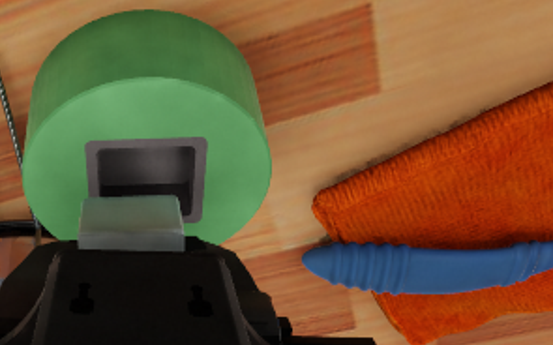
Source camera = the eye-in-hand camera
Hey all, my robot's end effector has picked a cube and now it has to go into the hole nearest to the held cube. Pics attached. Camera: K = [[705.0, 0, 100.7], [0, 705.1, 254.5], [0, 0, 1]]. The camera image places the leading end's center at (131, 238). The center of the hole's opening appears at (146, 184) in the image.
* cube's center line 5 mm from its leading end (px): (131, 246)
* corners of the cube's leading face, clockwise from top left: (81, 196), (178, 192), (178, 278), (87, 281)
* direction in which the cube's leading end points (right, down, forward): [0.03, -0.44, 0.90]
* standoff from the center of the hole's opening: 16.9 mm
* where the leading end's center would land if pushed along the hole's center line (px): (129, 194)
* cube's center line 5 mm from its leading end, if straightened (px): (131, 252)
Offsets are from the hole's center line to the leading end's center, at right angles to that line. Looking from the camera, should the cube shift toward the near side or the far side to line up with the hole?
Near side
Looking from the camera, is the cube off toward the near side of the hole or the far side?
Far side
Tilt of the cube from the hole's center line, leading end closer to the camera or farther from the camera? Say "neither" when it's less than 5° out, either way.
farther
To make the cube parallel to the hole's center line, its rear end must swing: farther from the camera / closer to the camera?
farther
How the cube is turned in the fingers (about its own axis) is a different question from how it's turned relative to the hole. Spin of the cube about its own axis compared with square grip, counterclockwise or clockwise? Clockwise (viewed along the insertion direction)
counterclockwise
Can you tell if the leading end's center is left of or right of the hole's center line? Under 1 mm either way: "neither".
left
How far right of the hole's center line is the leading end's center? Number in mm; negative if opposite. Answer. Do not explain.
-4.6
